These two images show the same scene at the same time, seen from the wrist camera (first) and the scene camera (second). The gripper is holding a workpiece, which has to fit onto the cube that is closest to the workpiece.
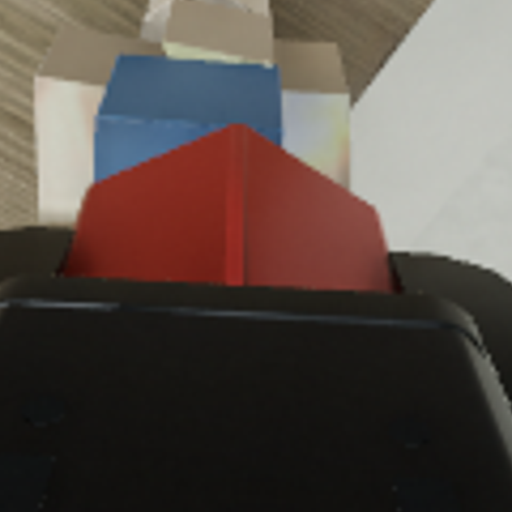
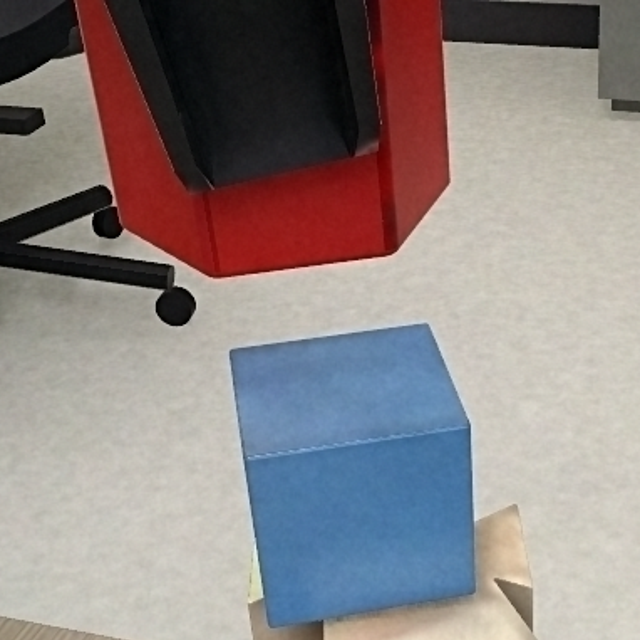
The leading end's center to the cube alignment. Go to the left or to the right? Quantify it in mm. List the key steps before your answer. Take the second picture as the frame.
Leading end at [289, 206], cube at [343, 384]
Gap along the axis ≈ 24.5 mm
Pushed straight on, it lands at [307, 363]
Its miss has a component of 33.6 px to the left
Scale that way ≈ 7.01 px/mm
Offset = 33.6 / 7.01 = 4.8 mm
So: right, 4.8 mm
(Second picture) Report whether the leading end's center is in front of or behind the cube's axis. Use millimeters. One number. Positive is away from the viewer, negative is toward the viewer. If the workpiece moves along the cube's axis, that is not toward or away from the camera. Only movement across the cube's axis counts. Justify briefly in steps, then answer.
The second picture: leading end at [289, 206], cube at [343, 384]
The first picture: leading end at [226, 269], cube at [184, 209]
Let g be the gap along the axis, d the offset away from the second picture's camera, and s the offset to the right in the second picture
s ≈ -4.8 mm
In the second picture it looks 24.5 mm out along the axis: 0.86 g + 0.51 d + 0.01 s = 24.5
In the first picture it looks 6.9 mm across the axis (right is positive): 1.0 d - 0.02 s = 6.9
Solving: g = 24.5 mm, d = 6.8 mm
So: 6.8
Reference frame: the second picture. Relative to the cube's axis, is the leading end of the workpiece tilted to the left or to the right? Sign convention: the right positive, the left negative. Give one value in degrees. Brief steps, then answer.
Leading end at [289, 206]
10 mm back along its center line: [280, 136]
If it were straight, that would be at [281, 135]
The difference has a component of 1.1 px to the left
At about 7.68 px/mm, that's 1.1 / 7.68 = 0.1 mm
Its rear end leans asin(0.1 / 10) = 1° that way, so its leading end points to the right
So: 1
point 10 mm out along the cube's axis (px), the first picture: [180, 240]
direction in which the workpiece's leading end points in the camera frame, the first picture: [0.01, -0.39, 0.92]
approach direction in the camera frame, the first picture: [0.01, -0.40, 0.92]
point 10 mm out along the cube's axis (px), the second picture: [337, 321]
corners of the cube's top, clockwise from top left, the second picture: [226, 347], [429, 320], [473, 424], [241, 459]
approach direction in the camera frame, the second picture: [0.04, 0.85, 0.53]
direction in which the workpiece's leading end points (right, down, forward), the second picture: [0.05, 0.85, 0.53]
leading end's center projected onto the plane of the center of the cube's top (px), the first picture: [229, 188]
